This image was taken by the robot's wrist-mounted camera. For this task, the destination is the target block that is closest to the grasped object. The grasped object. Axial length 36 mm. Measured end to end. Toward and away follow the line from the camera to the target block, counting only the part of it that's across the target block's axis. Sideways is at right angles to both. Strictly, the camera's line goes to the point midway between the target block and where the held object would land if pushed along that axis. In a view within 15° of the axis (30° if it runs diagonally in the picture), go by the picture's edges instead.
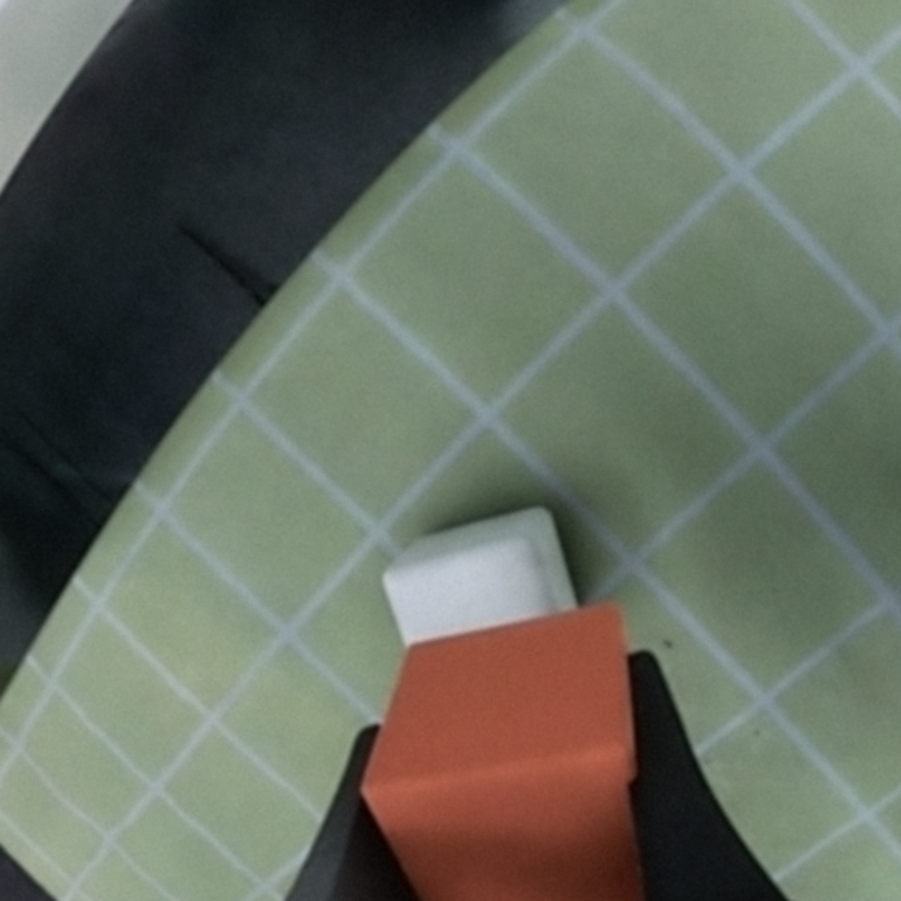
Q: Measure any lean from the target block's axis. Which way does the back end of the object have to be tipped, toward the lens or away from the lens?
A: Toward the lens
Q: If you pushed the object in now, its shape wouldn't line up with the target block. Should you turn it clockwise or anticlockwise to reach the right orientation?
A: Turn it anticlockwise.
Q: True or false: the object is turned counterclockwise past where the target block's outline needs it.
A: False
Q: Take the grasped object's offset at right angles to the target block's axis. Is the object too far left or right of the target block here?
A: right
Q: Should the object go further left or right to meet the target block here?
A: left
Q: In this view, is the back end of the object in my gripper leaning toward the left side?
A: No
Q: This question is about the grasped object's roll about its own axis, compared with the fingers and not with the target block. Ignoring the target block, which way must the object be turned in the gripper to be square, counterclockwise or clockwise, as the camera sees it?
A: It must be turned counterclockwise in the gripper.
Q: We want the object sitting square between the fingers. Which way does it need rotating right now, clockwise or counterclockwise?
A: It needs rotating counterclockwise, by 6°.
